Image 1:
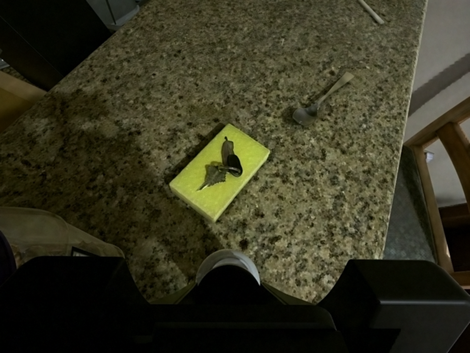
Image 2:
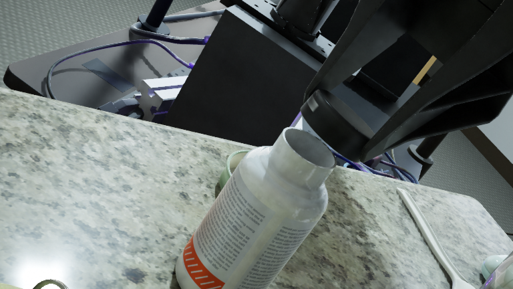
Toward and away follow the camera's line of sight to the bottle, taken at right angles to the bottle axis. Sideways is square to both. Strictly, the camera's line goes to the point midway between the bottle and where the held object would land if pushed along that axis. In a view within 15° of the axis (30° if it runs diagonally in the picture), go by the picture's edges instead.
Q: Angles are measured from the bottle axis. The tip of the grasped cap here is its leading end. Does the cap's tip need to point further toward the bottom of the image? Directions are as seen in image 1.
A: Yes
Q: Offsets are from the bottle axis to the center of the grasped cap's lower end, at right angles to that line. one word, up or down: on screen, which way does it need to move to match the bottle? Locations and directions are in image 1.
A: up
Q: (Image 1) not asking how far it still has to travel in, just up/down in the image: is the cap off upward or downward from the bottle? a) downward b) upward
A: a
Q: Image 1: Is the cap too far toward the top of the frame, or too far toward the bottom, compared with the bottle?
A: Too far toward the bottom
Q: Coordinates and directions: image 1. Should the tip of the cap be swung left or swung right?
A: It should be swung left.
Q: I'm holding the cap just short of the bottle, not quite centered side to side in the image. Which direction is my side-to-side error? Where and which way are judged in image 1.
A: Leftward.
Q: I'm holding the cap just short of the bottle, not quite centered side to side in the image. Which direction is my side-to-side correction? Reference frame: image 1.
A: Rightward.
